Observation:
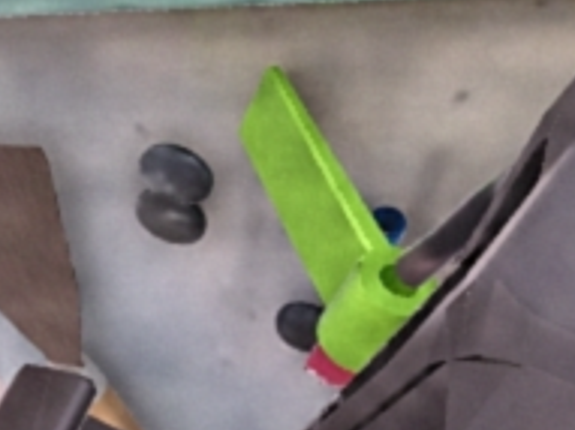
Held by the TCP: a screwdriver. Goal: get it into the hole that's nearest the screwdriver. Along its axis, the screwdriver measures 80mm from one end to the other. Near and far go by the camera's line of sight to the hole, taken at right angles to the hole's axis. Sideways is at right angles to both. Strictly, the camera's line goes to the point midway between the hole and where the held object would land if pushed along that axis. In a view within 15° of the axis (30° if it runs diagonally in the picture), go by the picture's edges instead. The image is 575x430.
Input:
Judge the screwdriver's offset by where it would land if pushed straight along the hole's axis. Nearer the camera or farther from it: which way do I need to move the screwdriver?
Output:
Farther from it.
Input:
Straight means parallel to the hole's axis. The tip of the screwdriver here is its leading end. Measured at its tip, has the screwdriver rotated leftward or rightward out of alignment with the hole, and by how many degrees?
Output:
Leftward, 12°
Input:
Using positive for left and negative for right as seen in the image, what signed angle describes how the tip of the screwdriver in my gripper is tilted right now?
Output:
12°
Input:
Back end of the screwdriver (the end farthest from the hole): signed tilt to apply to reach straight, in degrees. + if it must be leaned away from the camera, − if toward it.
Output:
3°
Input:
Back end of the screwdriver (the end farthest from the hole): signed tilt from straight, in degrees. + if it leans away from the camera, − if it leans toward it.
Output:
-3°
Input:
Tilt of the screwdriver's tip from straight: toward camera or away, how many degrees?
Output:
Away, 3°
